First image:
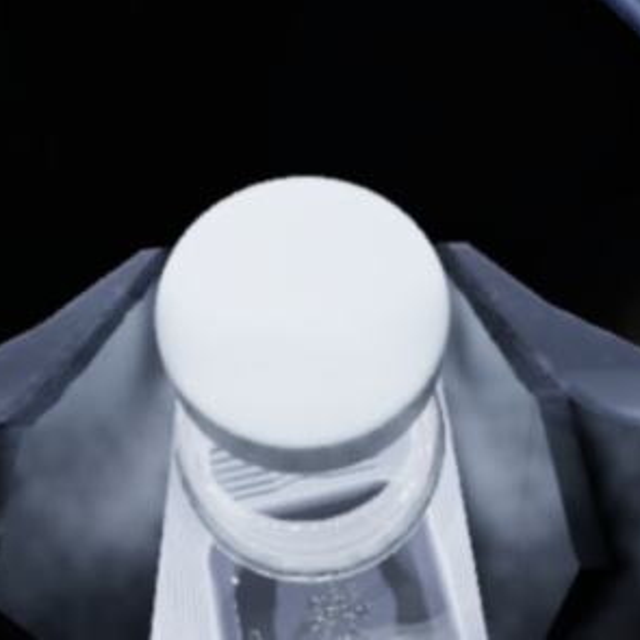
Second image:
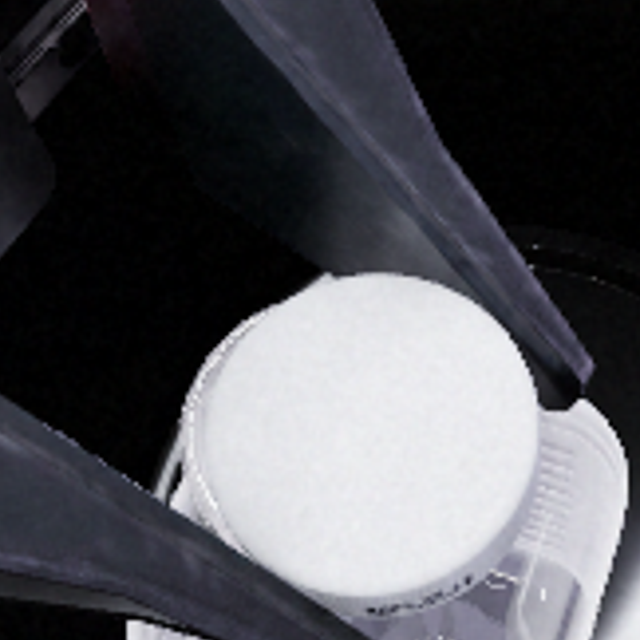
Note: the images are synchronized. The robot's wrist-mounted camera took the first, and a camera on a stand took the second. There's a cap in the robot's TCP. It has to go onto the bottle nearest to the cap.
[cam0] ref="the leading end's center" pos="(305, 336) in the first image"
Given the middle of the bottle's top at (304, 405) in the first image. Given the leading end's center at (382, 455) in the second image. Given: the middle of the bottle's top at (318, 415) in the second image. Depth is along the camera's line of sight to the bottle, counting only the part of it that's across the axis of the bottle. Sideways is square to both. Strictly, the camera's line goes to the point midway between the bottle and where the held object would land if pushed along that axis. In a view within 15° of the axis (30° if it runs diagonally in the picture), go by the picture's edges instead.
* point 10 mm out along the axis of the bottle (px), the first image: (300, 380)
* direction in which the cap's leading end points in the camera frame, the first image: [0.01, 0.46, 0.89]
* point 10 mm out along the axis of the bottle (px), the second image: (304, 387)
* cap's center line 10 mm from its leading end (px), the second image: (372, 429)
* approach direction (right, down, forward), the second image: [0.05, 0.45, 0.89]
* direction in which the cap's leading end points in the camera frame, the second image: [0.06, 0.44, 0.89]
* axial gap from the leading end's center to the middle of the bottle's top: 0 mm
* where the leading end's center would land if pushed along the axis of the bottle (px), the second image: (382, 456)
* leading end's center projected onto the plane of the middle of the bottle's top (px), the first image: (305, 337)
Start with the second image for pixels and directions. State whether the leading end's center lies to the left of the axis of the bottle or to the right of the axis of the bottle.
right
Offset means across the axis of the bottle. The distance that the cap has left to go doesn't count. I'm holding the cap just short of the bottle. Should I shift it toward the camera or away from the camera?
I should shift it away from the camera.
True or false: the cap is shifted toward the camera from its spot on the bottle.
True
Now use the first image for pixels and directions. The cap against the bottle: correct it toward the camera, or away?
toward the camera
